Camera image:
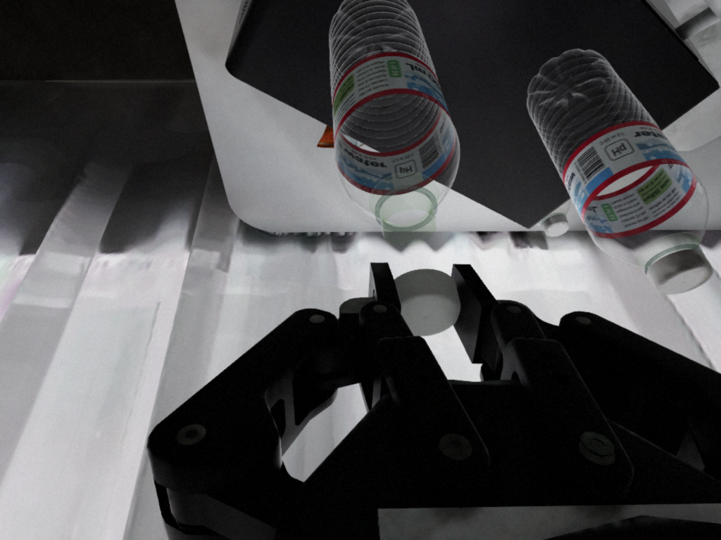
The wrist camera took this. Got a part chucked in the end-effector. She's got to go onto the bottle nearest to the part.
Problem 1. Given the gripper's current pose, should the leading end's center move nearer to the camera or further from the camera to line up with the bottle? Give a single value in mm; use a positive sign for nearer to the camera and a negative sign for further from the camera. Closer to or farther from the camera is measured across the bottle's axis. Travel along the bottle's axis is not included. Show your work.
Leading end at (420, 293), bottle at (406, 211)
Gap along the axis ≈ 45.3 mm
Pushed straight on, it lands at (406, 210)
Its miss has a component of 0.5 px nearer to the camera
Scale that way ≈ 1.56 px/mm
Offset = 0.5 / 1.56 = 0.3 mm
Answer: -0.3
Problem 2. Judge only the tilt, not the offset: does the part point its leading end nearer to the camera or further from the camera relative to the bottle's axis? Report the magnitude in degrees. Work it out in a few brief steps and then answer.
Leading end at (420, 293)
10 mm back along its center line: (424, 314)
If it were straight, that would be at (424, 315)
The difference has a component of 1.7 px nearer to the camera
At about 1.38 px/mm, that's 1.7 / 1.38 = 1.2 mm
Its rear end leans asin(1.2 / 10) = 7° that way, so its leading end points further from the camera
Answer: further, 7°
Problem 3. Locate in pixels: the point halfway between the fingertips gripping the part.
(417, 284)
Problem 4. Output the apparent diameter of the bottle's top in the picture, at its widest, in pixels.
63 px
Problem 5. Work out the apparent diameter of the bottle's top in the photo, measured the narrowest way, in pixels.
44 px
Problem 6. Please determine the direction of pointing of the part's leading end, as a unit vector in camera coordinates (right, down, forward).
[-0.04, -0.71, 0.70]
